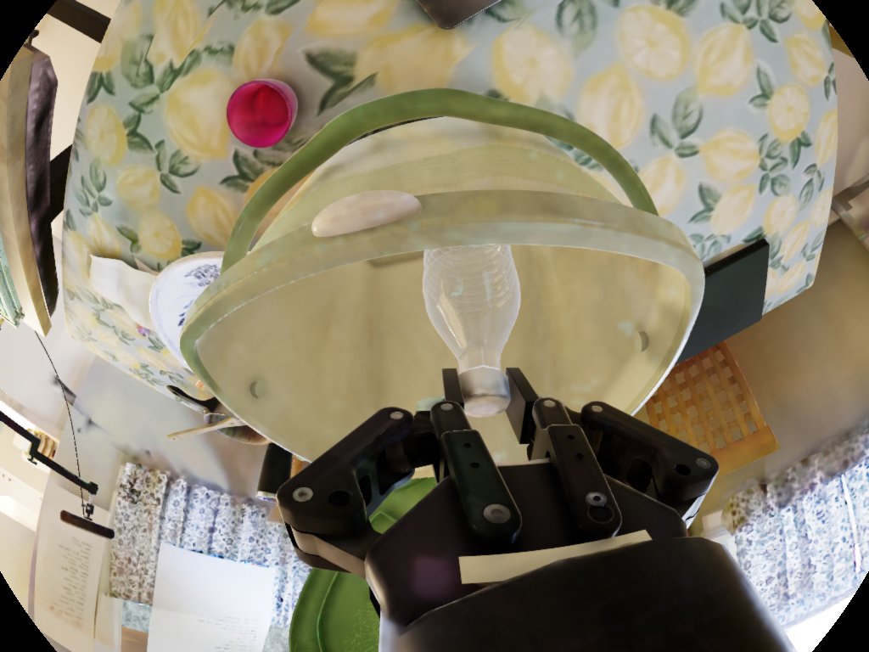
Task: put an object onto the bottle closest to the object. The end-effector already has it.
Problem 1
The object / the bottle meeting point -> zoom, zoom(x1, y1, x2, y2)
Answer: zoom(420, 310, 540, 430)
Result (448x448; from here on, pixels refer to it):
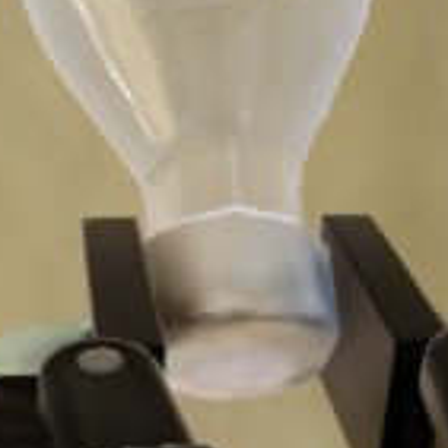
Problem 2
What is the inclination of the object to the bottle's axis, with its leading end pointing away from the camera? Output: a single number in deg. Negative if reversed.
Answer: -1
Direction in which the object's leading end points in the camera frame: [-0.01, -0.78, 0.62]
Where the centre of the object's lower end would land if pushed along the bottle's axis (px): [222, 212]
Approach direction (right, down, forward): [0.00, -0.77, 0.63]
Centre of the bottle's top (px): [227, 249]
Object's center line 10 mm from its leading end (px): [233, 331]
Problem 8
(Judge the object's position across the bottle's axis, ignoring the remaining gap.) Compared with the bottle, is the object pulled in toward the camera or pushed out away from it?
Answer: Pulled in
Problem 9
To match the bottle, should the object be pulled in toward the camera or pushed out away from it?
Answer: Pushed out
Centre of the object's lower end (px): [226, 265]
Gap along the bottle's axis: 8.4 mm
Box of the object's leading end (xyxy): [121, 210, 331, 313]
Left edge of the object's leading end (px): [121, 275]
